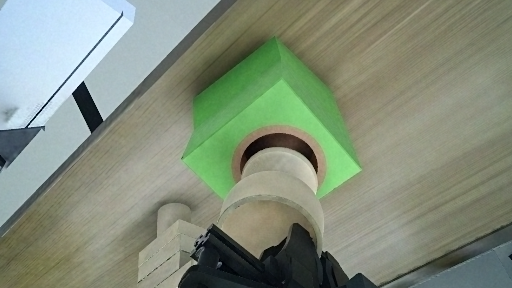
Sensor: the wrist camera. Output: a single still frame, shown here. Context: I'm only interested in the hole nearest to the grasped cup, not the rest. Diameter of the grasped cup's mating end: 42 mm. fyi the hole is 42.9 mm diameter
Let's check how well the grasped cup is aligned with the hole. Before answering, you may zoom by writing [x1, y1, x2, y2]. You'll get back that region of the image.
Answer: [190, 78, 400, 288]
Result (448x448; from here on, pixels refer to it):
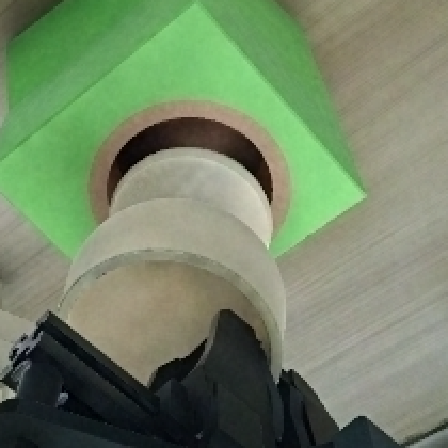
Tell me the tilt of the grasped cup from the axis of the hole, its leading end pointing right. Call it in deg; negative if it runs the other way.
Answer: 5
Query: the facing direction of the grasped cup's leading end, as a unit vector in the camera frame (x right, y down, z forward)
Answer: [0.13, -0.38, 0.92]
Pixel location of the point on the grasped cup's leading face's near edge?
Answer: (189, 146)
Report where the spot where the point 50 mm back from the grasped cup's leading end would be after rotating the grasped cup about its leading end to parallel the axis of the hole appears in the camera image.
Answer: (191, 344)
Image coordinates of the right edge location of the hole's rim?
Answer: (272, 192)
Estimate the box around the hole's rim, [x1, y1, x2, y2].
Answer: [106, 117, 272, 262]
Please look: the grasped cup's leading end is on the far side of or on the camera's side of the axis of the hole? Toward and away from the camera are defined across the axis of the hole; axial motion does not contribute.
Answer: far side
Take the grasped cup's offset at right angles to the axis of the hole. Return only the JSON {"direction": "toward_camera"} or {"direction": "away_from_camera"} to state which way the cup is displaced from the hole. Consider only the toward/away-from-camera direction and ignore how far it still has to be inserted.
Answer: {"direction": "away_from_camera"}
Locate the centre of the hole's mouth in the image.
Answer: (189, 192)
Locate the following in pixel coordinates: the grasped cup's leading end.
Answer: (190, 221)
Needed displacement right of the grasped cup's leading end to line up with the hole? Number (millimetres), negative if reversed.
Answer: -0.1
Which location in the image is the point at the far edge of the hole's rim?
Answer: (190, 263)
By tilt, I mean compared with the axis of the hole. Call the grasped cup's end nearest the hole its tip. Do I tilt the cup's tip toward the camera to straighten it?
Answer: Yes.
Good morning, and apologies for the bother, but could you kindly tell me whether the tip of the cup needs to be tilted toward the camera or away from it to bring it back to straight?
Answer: Toward
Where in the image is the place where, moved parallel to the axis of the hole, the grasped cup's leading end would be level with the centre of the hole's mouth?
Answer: (189, 213)
